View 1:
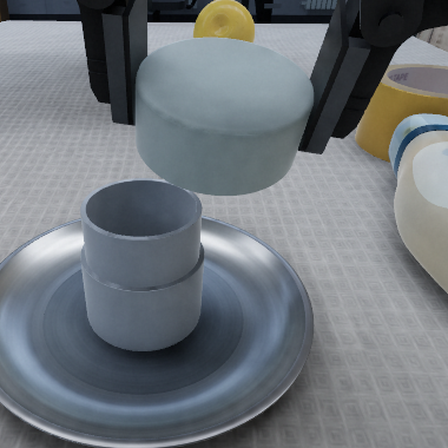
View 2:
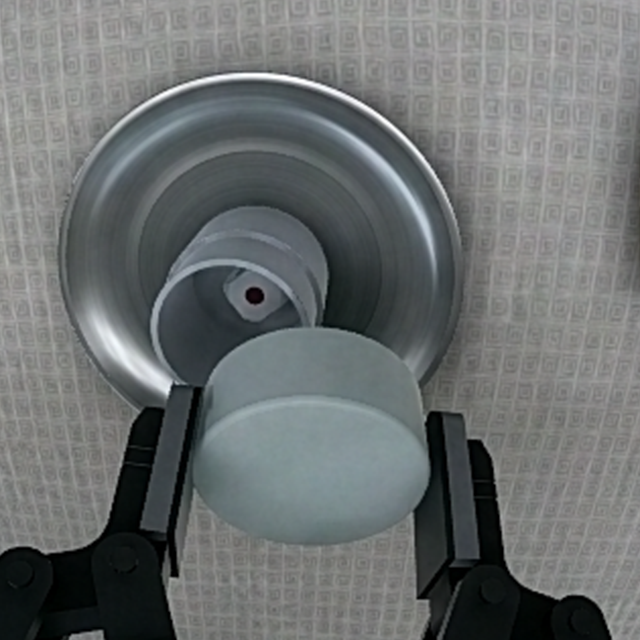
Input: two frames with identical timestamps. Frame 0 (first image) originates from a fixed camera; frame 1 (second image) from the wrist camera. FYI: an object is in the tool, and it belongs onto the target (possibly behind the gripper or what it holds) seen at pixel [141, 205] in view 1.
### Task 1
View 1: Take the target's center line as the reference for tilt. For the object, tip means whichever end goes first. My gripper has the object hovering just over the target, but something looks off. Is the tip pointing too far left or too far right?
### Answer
Too far left.
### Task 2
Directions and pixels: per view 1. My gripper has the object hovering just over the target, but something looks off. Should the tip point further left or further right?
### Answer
Further right.
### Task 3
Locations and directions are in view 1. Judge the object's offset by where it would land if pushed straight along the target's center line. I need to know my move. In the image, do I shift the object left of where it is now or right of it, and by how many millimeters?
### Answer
Left of it, 25 mm
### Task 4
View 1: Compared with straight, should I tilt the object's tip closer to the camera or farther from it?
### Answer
Closer to the camera.
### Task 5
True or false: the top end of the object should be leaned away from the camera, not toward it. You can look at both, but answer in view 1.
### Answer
True
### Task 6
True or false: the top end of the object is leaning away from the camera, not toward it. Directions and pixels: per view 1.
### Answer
False
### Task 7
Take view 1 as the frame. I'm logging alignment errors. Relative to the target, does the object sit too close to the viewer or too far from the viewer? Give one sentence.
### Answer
It sits too close to the viewer.
